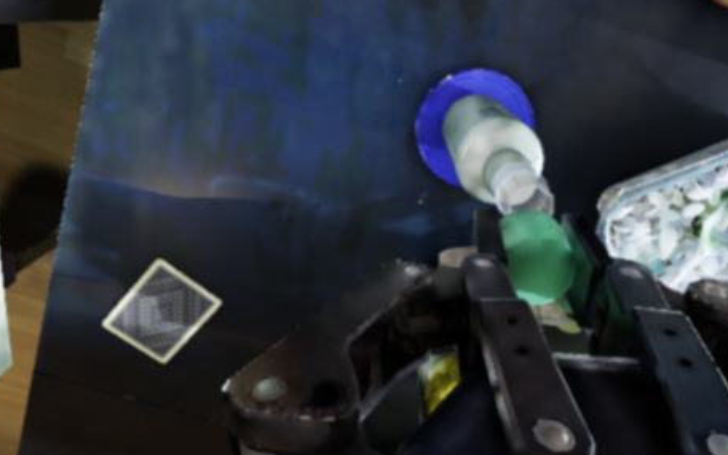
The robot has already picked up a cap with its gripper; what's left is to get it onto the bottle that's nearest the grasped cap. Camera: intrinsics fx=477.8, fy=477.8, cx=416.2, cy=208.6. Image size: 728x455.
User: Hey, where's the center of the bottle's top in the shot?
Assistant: [530, 207]

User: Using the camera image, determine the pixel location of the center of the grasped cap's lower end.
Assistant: [525, 241]

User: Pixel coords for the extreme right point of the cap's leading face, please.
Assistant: [562, 242]

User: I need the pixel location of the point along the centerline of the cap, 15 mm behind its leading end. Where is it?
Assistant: [532, 263]

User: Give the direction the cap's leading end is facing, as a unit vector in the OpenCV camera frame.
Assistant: [0.06, -0.41, 0.91]

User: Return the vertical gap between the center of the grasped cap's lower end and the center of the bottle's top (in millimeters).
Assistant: 36 mm

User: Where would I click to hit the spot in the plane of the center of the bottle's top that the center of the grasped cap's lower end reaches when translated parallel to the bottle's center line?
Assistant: [504, 203]

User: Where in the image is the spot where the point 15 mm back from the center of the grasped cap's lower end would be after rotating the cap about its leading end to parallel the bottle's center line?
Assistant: [537, 262]

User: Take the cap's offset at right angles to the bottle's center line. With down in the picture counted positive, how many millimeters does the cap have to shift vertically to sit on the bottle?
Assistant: 2 mm

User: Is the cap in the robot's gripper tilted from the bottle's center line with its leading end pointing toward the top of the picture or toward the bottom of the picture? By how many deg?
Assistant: Up, 2°
